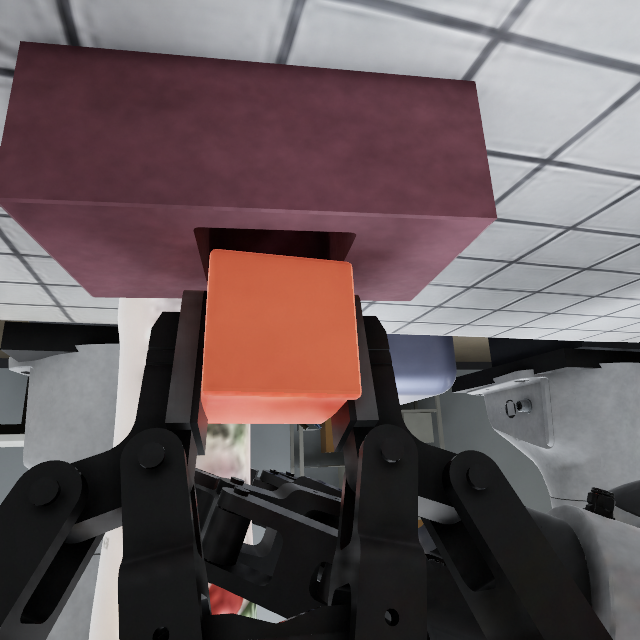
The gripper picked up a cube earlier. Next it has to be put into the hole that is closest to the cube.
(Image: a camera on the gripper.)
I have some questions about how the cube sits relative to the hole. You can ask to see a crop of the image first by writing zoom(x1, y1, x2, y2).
zoom(90, 140, 430, 480)
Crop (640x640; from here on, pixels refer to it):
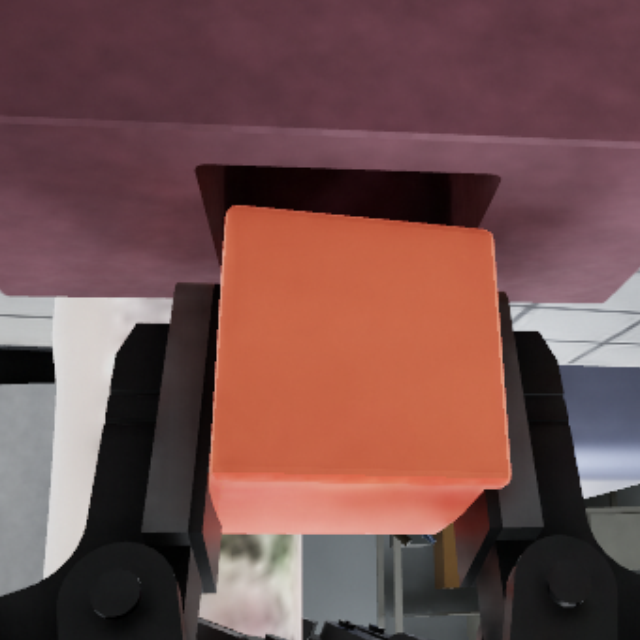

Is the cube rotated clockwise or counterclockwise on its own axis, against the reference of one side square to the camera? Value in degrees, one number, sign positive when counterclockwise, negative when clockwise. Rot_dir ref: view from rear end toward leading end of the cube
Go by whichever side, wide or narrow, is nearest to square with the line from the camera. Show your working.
Across its leading end, its midline runs from (221, 265) to (458, 284)
Square to the camera, that would run from (222, 274) to (462, 276)
So it's rolled about 9° clockwise
Answer: -9

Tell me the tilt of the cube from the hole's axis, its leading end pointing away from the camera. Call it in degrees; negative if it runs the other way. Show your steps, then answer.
Leading end at (344, 275)
30 mm back along its center line: (344, 474)
If it were straight, that would be at (346, 479)
The difference has a component of 3.1 px toward the camera
At about 0.93 px/mm, that's 3.1 / 0.93 = 3.3 mm
Its rear end leans asin(3.3 / 30) = 6° that way, so its leading end points away from the camera
Answer: +6

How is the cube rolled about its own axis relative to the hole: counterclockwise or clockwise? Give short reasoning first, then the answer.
Across its leading end, its midline runs from (221, 265) to (458, 284)
Matched to the hole, that would run from (222, 271) to (461, 278)
So it's rolled about 7° clockwise
Answer: clockwise

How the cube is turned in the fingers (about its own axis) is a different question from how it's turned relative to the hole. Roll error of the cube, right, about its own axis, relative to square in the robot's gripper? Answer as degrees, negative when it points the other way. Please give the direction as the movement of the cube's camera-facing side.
+6

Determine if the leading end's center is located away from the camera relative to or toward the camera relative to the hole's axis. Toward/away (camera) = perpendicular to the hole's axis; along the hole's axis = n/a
away
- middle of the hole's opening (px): (345, 231)
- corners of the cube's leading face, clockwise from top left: (226, 199), (495, 226), (429, 329), (217, 315)
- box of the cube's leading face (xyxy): [217, 199, 495, 329]
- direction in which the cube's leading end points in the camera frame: [-0.04, -0.92, 0.38]
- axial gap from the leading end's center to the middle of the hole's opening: 6.2 mm
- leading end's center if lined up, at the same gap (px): (345, 270)
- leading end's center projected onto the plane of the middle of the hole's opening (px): (344, 236)
